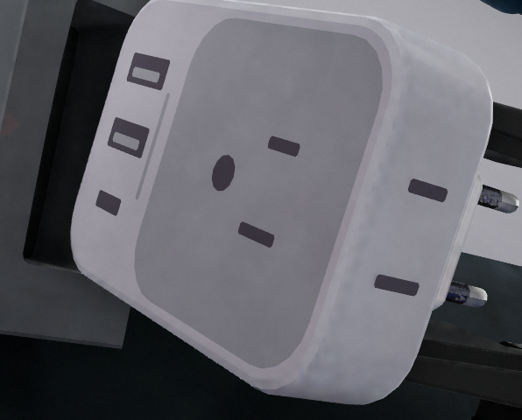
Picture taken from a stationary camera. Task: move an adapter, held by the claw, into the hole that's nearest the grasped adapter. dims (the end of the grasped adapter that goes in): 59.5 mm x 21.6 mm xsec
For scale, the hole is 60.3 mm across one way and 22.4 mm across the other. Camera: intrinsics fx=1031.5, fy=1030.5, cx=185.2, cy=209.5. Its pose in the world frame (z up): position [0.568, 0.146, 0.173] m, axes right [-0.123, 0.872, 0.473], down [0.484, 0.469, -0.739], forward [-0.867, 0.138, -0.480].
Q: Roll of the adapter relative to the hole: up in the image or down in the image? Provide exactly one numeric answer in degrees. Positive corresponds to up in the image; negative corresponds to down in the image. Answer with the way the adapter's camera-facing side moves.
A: 0

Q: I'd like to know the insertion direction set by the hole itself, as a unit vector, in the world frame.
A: [-0.63, -0.49, -0.60]

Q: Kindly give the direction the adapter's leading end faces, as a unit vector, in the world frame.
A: [-0.77, -0.44, -0.47]

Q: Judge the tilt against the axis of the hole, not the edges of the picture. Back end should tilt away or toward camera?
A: away

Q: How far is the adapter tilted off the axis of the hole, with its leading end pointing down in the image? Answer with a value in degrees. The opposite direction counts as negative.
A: -8

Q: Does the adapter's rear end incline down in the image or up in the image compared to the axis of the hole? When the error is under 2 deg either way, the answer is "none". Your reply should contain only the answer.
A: down

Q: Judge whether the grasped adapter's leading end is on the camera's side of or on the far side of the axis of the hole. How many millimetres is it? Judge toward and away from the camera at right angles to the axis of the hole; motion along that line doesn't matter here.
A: far side, 1.5 mm

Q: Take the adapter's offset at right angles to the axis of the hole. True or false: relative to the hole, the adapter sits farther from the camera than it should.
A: True

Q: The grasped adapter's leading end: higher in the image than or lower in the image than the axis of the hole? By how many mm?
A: higher, 1.2 mm

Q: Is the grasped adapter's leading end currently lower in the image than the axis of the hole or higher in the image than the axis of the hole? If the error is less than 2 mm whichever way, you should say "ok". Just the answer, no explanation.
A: ok

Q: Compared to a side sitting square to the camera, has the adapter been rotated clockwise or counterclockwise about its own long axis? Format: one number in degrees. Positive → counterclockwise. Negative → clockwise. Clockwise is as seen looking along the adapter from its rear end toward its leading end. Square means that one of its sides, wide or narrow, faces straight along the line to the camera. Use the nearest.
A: 4
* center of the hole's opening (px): (88, 138)
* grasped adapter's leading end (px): (136, 136)
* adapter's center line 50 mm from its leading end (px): (272, 186)
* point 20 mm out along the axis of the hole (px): (142, 142)
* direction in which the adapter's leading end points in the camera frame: [-0.51, -0.23, 0.83]
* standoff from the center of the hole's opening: 15.9 mm
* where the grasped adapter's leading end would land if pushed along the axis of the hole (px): (94, 134)
